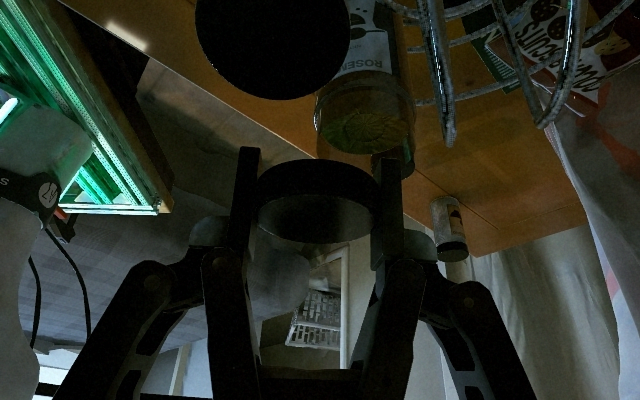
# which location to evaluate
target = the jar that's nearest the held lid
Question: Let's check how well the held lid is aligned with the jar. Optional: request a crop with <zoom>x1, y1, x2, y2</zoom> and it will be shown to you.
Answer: <zoom>170, 20, 480, 330</zoom>
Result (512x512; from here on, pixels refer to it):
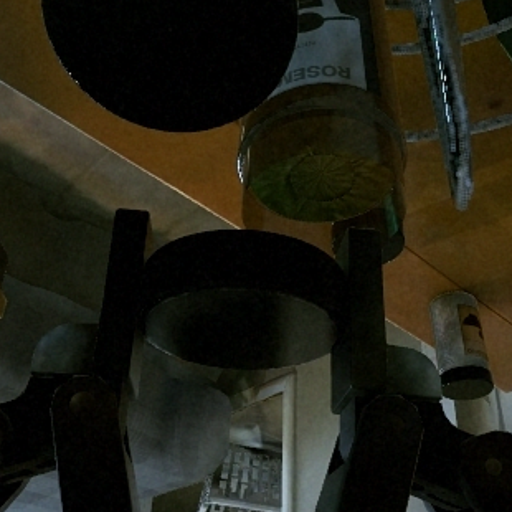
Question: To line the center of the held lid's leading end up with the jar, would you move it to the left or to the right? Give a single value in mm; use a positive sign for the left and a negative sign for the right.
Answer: -18.2
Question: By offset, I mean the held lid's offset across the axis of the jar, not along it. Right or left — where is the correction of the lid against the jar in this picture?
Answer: Right
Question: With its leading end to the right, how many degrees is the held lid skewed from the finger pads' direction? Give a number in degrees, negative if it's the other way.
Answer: 0
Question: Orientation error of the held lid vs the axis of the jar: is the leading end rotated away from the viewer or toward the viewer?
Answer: Toward
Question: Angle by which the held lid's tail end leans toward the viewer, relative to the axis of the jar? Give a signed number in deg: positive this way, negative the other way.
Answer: -6
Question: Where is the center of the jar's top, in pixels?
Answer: x=321, y=174
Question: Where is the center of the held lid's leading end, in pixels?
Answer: x=244, y=283
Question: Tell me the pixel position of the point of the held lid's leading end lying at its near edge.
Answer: x=237, y=228
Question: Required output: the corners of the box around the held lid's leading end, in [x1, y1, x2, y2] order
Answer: [143, 228, 345, 325]
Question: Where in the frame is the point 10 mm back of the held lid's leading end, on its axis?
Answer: x=242, y=324
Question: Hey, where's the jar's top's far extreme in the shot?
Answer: x=317, y=222
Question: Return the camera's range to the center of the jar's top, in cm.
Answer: 16.6 cm
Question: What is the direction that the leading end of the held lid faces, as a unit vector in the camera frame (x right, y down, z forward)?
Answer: [0.04, -0.89, 0.46]
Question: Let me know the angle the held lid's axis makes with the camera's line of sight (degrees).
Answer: 62°
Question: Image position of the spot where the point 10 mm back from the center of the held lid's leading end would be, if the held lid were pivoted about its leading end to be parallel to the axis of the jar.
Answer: x=242, y=321
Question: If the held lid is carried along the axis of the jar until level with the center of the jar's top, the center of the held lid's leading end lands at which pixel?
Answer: x=249, y=171
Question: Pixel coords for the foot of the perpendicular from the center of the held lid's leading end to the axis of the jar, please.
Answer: x=325, y=286
